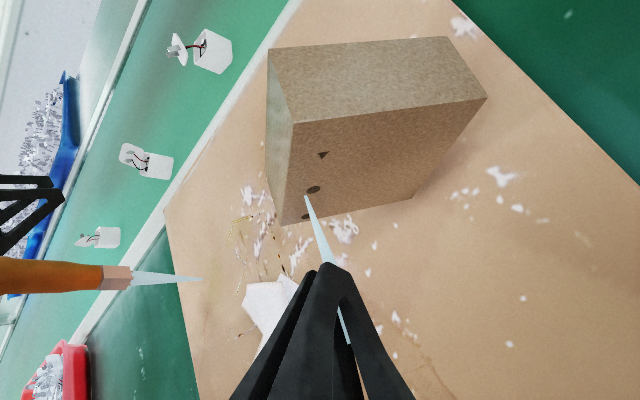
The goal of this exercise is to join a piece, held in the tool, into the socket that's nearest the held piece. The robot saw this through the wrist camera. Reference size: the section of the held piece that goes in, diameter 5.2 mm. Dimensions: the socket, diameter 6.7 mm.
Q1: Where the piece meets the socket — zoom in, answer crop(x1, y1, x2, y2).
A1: crop(250, 170, 350, 270)
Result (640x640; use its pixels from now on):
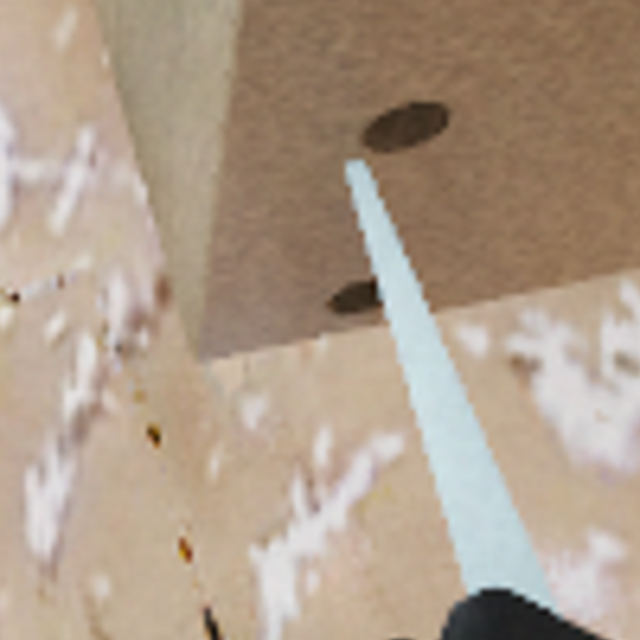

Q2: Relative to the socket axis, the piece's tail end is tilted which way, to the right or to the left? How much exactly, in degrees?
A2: right, 1°

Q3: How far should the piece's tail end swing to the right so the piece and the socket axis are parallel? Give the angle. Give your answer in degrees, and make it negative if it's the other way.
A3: -1

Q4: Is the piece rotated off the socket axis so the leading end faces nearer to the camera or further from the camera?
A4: nearer
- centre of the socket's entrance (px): [406, 127]
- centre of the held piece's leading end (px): [355, 165]
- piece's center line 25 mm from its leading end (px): [470, 488]
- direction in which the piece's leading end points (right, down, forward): [-0.33, -0.88, 0.35]
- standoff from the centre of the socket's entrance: 1.1 mm
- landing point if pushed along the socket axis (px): [350, 153]
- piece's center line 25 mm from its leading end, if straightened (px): [458, 482]
